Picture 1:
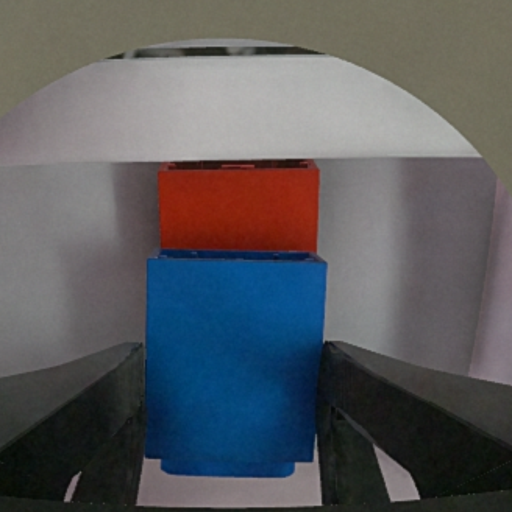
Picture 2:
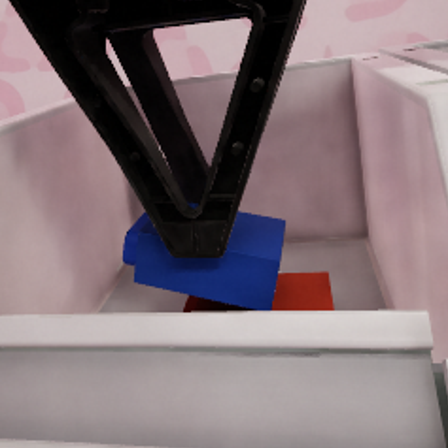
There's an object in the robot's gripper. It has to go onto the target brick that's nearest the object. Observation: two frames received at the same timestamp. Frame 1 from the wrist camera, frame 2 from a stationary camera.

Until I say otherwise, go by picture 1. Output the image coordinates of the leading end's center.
[231, 343]
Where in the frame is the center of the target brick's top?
[239, 262]
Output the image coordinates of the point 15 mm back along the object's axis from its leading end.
[233, 364]
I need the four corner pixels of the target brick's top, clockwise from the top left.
[156, 170], [321, 168], [312, 344], [163, 345]
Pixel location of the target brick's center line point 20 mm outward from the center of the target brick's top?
[242, 305]
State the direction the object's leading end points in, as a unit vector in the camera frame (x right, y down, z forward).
[0.08, -0.05, 1.00]
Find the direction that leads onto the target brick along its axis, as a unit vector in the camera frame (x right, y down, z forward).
[0.08, -0.30, 0.95]
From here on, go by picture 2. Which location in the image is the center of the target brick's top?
[262, 296]
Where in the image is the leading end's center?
[209, 273]
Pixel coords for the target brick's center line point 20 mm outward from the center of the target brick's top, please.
[256, 231]
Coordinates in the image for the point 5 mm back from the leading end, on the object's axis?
[211, 258]
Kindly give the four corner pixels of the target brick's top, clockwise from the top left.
[205, 275], [329, 271], [337, 323], [188, 323]
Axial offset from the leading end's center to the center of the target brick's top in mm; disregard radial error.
6.8 mm
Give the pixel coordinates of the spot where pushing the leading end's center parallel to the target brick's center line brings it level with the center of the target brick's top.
[212, 294]
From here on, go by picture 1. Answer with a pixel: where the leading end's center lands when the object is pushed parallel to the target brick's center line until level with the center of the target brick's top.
[231, 328]
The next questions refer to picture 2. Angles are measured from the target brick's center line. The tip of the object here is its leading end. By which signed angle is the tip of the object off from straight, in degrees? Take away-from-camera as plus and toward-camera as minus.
+3°
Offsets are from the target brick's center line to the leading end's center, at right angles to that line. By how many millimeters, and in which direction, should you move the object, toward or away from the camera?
3.7 mm toward the camera
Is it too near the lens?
No
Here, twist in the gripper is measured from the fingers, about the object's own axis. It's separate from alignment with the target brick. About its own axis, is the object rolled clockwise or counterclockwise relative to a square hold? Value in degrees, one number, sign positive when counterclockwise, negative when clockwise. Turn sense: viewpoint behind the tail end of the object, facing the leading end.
-2
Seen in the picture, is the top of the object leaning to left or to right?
right
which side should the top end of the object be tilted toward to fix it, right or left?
left
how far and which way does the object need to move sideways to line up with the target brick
14.7 mm right
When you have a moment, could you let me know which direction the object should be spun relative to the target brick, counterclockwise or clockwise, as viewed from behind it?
Counterclockwise
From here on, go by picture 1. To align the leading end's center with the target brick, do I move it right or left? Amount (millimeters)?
right, 2.3 mm
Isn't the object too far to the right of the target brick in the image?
No
